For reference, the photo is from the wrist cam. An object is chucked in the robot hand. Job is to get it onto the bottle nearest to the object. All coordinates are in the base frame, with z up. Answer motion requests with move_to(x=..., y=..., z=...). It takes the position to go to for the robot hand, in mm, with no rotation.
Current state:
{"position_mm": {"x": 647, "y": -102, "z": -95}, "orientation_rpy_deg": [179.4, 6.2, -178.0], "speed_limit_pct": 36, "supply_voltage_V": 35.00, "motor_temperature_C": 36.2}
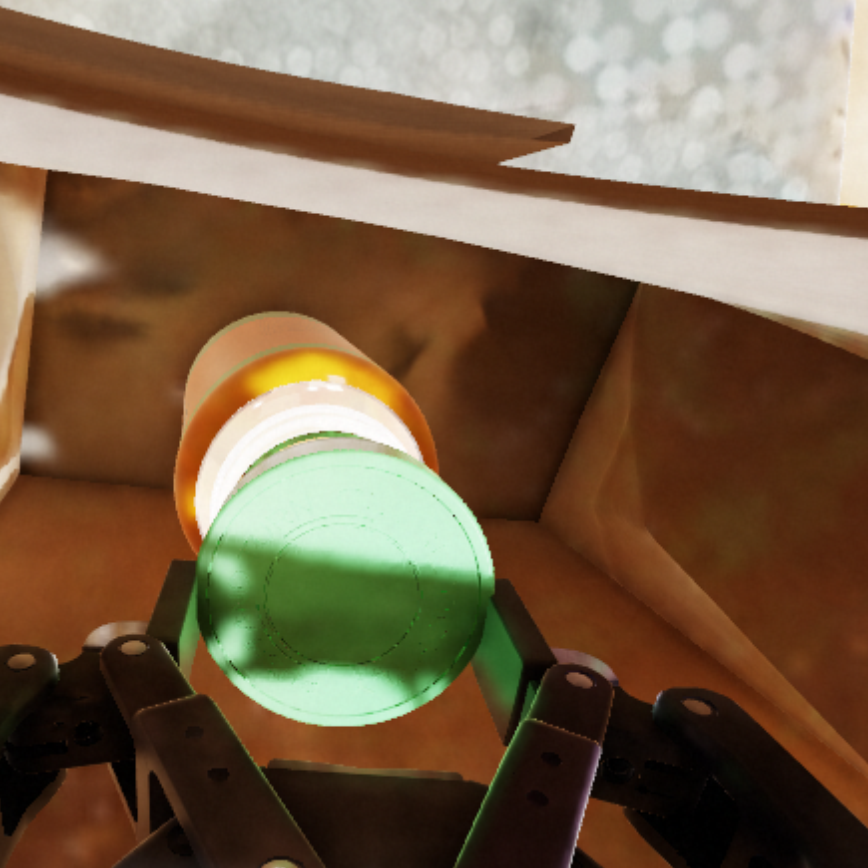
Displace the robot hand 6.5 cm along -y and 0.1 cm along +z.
move_to(x=647, y=-167, z=-94)
